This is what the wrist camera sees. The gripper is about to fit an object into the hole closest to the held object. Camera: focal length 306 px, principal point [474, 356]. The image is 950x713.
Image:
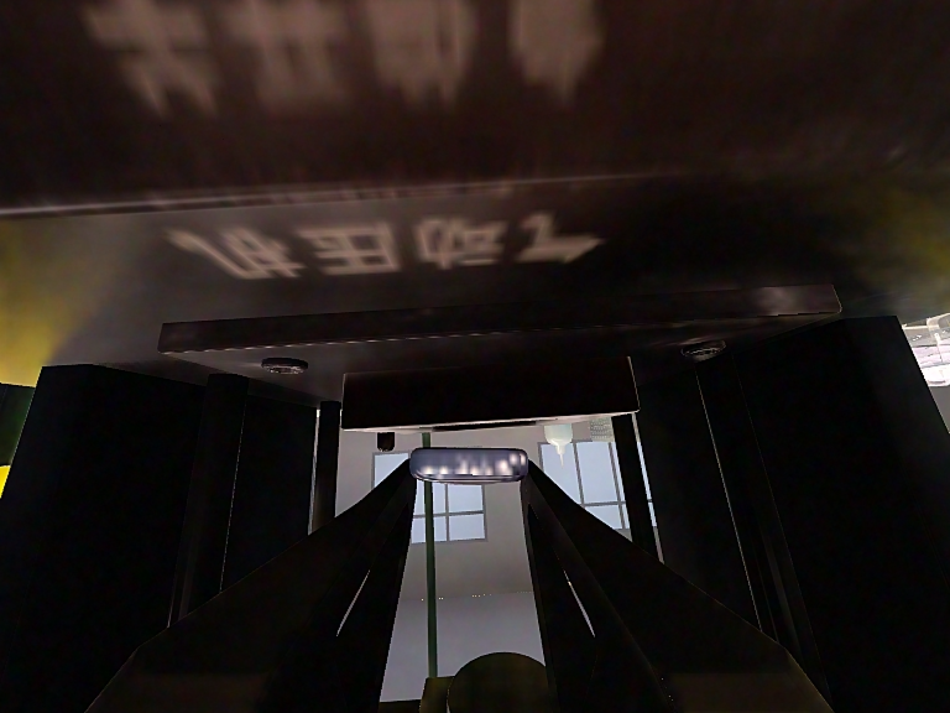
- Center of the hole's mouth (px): [487, 426]
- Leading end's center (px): [468, 450]
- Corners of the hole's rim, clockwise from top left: [409, 427], [569, 417], [536, 425], [433, 431]
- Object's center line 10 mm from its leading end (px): [467, 478]
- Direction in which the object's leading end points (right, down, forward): [0.01, -0.95, 0.33]
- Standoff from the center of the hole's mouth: 8 mm
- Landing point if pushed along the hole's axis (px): [467, 427]

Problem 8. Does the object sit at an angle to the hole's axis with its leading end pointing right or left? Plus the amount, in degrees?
4.0° right

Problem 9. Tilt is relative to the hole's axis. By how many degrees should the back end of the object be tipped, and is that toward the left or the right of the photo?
4.0°, toward the right.

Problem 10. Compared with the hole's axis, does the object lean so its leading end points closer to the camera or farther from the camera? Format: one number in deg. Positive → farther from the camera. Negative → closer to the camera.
+3.9

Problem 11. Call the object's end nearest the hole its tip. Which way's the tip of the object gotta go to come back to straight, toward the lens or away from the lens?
Toward

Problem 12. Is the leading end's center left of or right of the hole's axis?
Left

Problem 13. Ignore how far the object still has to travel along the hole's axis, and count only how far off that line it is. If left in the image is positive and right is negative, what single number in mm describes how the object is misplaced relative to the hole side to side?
+8 mm
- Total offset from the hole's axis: 8 mm
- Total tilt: 5.6°
